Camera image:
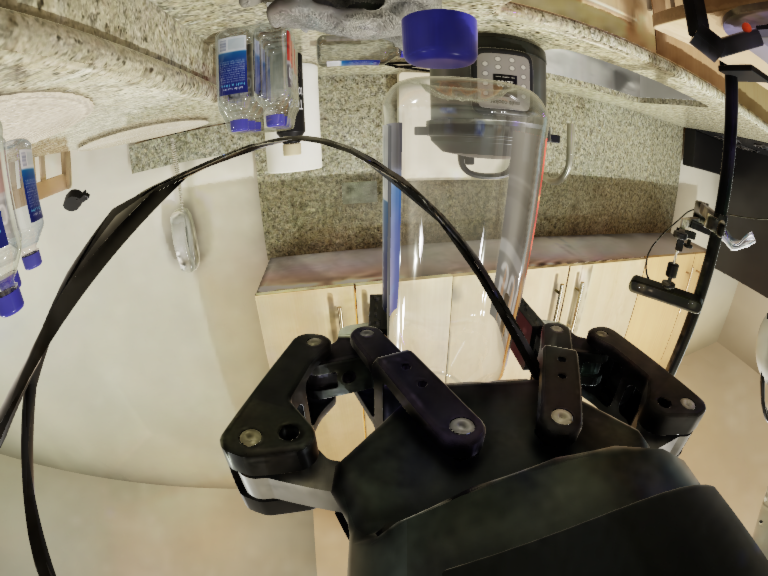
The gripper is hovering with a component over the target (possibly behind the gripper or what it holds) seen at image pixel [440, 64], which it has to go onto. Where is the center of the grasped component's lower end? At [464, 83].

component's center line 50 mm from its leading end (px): [457, 202]
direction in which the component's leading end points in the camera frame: [0.00, -0.88, -0.48]
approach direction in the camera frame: [-0.03, -0.91, -0.42]
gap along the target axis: 9 mm
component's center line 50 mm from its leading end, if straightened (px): [463, 204]
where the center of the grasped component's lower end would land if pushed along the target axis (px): [463, 61]

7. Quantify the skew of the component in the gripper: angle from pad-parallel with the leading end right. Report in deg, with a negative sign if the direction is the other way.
0

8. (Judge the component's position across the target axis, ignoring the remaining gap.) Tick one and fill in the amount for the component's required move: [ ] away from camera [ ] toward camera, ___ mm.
Away from camera, 7 mm

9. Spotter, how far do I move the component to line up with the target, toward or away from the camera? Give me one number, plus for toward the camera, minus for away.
-7 mm

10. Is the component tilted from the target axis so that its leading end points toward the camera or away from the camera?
toward

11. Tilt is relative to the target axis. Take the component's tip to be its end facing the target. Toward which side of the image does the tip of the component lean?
Right

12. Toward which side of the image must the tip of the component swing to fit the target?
Left
